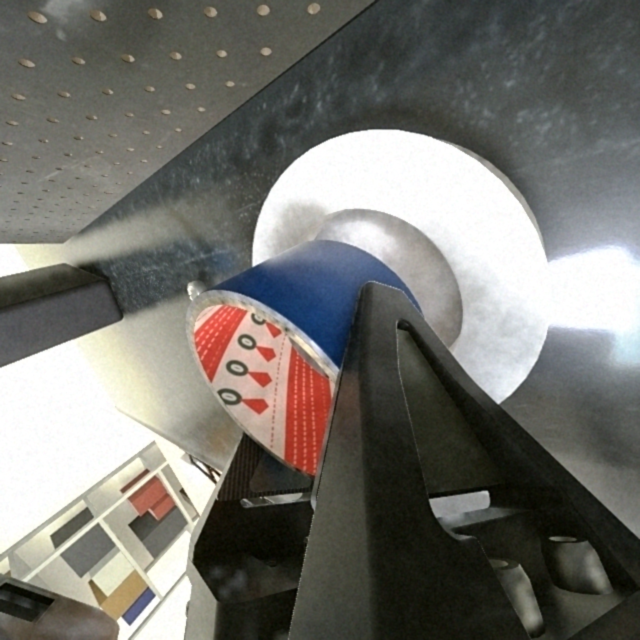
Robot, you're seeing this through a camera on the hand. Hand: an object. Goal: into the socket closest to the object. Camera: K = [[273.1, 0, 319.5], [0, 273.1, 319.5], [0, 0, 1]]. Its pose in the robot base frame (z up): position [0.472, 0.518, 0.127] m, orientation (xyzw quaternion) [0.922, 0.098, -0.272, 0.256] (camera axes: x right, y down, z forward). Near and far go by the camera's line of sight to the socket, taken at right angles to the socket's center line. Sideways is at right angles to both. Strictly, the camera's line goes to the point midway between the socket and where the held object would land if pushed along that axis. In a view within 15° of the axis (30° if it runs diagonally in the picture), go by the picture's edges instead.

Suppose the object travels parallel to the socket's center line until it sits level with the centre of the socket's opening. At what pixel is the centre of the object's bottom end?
(343, 323)

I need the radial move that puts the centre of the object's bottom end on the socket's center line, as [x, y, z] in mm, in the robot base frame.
[6.9, 10.6, 0.0]

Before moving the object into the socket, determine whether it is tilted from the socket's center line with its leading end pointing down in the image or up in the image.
Up

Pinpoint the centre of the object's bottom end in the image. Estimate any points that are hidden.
(337, 329)

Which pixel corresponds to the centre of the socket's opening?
(358, 308)

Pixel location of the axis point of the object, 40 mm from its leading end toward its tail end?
(281, 384)

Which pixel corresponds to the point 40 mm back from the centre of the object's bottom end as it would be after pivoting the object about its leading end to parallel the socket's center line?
(280, 378)

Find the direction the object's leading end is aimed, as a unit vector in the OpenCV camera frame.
[0.56, -0.49, 0.67]

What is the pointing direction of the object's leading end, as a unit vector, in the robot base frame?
[0.00, 0.09, -1.00]

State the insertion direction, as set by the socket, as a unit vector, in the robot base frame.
[0.00, 0.00, -1.00]

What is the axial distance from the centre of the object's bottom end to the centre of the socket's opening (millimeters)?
5.7 mm

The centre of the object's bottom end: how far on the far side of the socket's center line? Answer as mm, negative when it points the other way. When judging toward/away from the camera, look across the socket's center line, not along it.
12.6

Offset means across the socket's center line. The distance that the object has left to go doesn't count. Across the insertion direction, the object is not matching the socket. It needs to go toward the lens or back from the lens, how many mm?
Toward the lens, 12.6 mm.

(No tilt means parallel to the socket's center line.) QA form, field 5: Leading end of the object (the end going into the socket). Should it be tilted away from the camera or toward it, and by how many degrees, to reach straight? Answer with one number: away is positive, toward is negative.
4.1°

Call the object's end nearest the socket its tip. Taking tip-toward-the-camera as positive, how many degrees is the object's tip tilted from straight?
4.1 degrees
